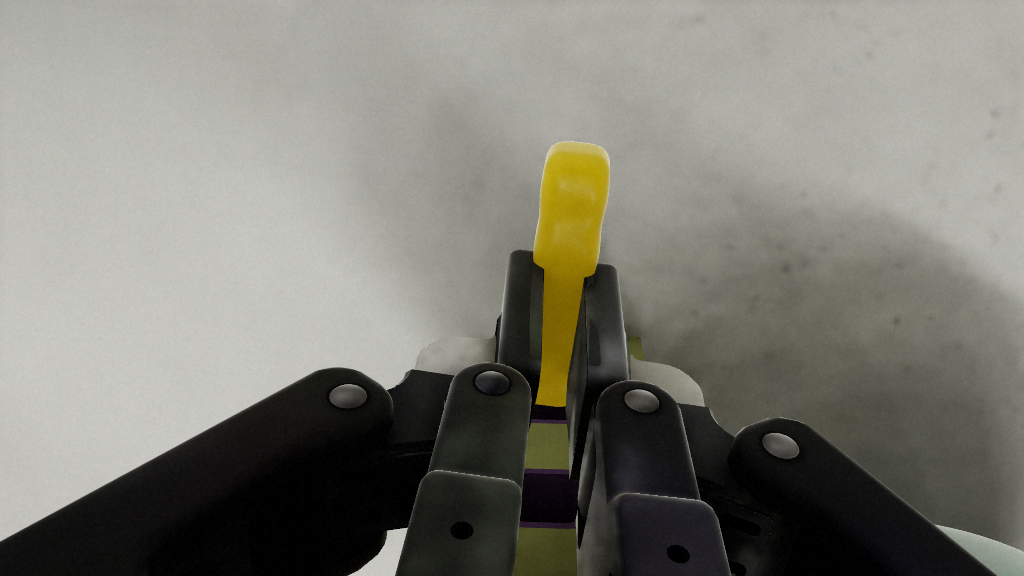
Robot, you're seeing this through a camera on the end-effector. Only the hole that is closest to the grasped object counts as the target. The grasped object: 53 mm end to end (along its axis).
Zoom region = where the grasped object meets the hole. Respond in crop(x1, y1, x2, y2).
crop(340, 136, 780, 576)
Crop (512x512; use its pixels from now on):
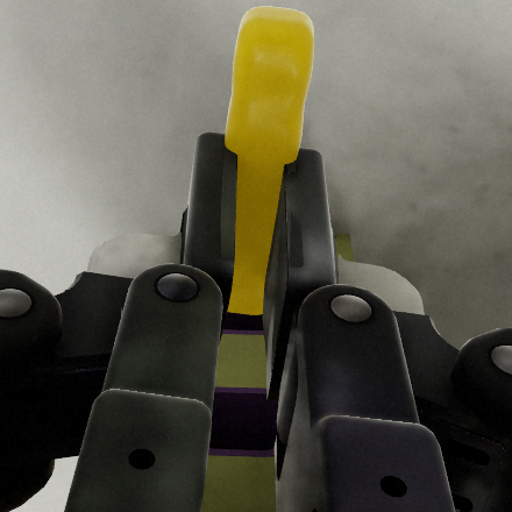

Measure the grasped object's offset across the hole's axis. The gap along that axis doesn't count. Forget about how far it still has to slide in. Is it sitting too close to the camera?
No

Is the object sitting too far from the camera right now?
Yes

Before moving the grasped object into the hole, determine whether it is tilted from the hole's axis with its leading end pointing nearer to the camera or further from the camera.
Further

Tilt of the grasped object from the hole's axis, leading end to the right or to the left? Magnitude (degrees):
6.2° left

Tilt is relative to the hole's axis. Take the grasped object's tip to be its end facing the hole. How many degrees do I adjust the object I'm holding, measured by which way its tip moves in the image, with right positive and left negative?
6.2°

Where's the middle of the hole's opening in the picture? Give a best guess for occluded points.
[239, 419]

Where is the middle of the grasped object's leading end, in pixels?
[240, 301]

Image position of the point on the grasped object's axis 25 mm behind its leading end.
[256, 177]

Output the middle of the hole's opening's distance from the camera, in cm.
17.7 cm

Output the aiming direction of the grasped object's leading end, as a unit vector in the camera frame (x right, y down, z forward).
[-0.08, 0.86, 0.50]

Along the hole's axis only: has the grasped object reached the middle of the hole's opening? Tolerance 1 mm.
No

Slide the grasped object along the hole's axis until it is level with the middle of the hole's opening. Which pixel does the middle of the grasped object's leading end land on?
[240, 409]

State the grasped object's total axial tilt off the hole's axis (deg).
11.2
